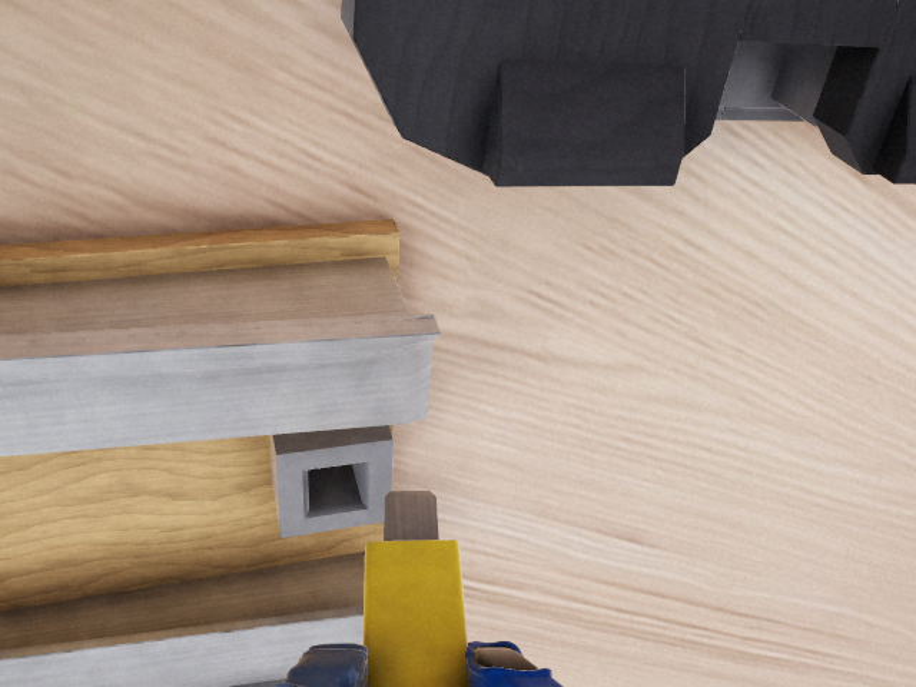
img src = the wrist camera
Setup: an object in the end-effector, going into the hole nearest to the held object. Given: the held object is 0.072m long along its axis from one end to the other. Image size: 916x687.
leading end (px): [409, 504]
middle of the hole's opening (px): [336, 490]
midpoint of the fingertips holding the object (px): [415, 668]
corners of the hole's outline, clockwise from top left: [304, 471], [367, 463], [366, 507], [306, 516]
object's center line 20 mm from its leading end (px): [411, 572]
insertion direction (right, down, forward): [-0.27, -0.57, 0.78]
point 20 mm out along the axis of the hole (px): [351, 551]
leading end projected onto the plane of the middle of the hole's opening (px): [397, 469]
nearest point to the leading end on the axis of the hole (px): [345, 527]
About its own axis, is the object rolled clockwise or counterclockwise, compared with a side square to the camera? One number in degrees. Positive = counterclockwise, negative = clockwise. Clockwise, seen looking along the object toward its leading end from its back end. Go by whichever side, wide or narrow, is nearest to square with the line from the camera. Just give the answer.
-2
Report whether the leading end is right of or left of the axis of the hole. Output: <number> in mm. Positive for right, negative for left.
15.7
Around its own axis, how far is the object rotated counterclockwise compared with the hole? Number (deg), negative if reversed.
1
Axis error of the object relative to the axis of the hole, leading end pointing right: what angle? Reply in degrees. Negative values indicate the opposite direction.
12
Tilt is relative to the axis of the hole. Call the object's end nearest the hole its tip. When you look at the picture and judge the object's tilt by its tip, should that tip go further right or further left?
The tip should go further left.
